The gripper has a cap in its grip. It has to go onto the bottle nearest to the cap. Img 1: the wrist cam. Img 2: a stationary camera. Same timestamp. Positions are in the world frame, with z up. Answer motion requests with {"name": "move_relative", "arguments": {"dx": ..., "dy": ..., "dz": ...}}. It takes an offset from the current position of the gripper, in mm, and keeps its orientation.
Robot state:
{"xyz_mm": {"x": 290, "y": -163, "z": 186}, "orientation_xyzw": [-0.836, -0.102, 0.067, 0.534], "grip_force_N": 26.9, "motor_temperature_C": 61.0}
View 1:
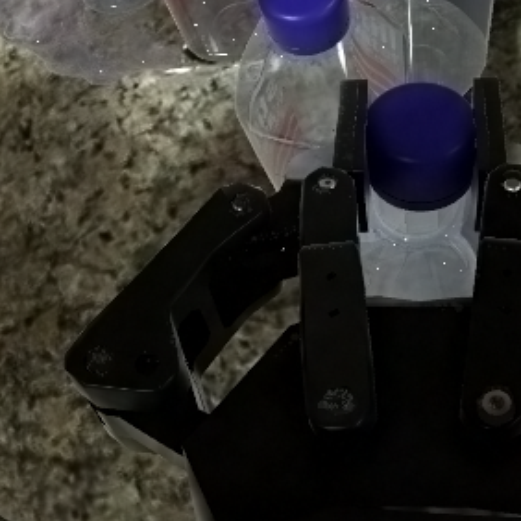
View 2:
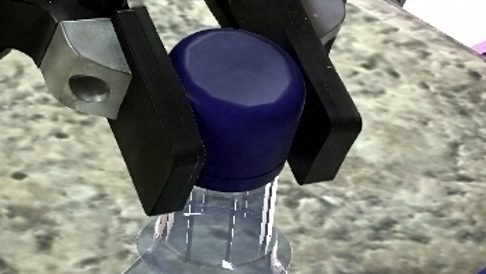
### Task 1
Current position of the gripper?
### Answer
{"x": 290, "y": -163, "z": 186}

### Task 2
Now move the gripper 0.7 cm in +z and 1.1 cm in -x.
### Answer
{"name": "move_relative", "arguments": {"dx": -11, "dy": 0, "dz": 7}}

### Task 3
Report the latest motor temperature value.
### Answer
61.0 C
